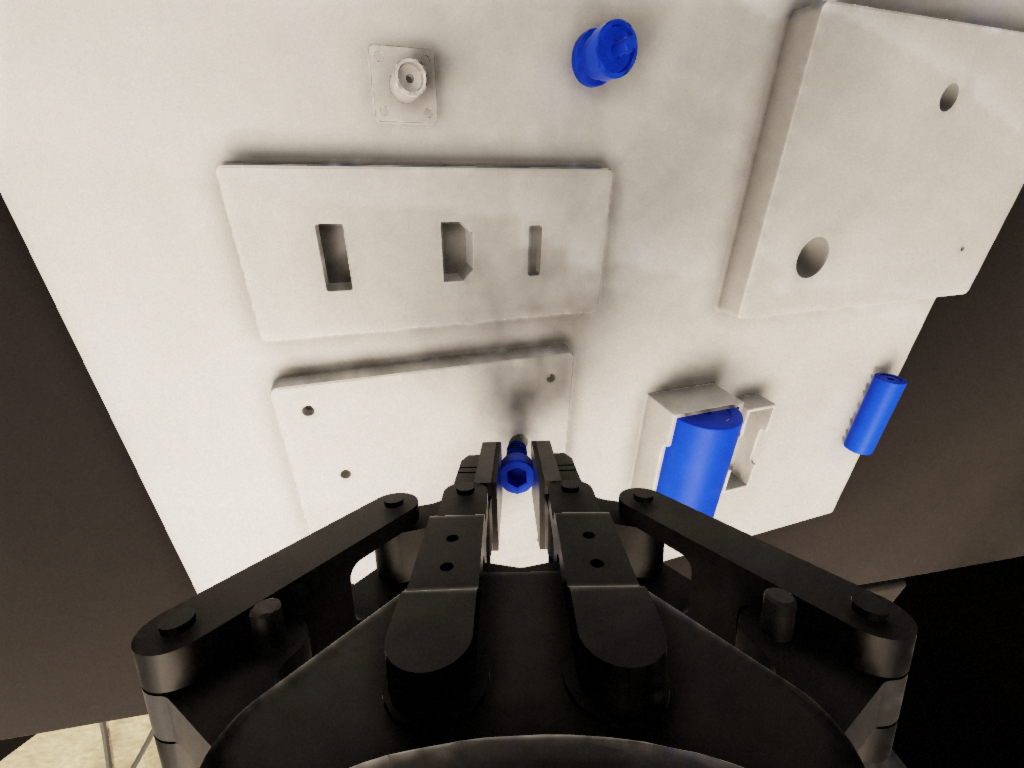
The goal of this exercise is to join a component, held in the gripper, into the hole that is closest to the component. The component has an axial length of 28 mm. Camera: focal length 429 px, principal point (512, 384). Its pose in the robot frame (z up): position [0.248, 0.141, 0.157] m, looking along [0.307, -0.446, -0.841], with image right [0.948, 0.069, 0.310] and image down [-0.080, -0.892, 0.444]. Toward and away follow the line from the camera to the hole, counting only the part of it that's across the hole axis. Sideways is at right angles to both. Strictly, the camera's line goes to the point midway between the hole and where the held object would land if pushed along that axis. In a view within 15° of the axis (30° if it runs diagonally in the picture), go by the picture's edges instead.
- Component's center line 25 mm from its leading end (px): (516, 473)
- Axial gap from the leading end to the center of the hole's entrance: 4 mm

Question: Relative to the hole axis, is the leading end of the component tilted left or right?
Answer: Right

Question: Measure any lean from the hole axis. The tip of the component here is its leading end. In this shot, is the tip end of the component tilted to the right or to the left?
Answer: It's tilted to the right.

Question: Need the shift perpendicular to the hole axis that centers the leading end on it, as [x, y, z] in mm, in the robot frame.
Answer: [2.3, 0.1, 0.0]
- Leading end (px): (516, 449)
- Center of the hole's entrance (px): (518, 443)

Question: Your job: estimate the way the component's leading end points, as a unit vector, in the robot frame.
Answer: [0.33, -0.26, -0.91]
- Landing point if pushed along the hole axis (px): (513, 444)

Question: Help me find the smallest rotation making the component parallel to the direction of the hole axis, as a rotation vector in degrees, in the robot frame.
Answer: [15, 19, 0]
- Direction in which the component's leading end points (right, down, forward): [0.01, -0.20, 0.98]

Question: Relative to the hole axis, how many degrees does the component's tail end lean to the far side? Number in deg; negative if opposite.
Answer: -22.9

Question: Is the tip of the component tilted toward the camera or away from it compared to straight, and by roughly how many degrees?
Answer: Away from the camera, 22.9°
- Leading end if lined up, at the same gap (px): (521, 448)
